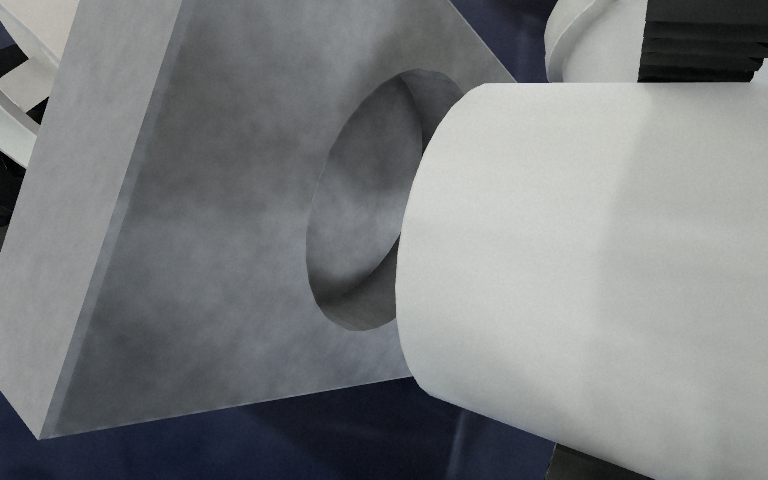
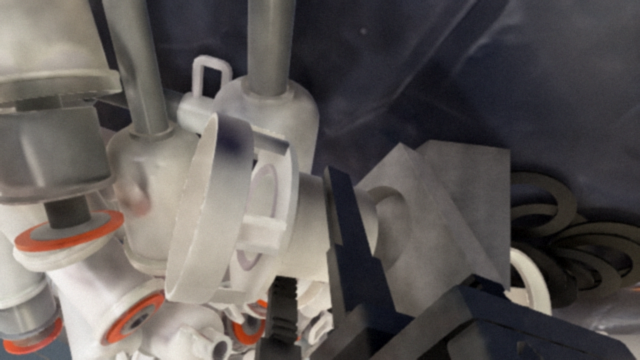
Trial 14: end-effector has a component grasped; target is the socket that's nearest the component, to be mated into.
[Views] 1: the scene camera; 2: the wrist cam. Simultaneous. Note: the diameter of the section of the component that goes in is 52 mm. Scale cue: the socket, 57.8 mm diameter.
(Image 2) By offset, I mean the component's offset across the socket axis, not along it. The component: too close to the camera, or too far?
Too close

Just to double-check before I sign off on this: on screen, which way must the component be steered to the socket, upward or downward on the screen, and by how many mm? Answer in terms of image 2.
Upward, 7 mm

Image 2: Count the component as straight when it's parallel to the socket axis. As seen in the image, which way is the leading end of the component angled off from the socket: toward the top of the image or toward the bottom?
top

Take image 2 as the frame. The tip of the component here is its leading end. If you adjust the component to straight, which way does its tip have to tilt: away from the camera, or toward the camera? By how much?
Away from the camera, 7 degrees

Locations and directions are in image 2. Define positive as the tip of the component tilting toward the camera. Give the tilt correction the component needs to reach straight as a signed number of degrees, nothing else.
-7

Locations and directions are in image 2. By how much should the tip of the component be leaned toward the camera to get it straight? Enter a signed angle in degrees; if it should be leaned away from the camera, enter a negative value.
-7°
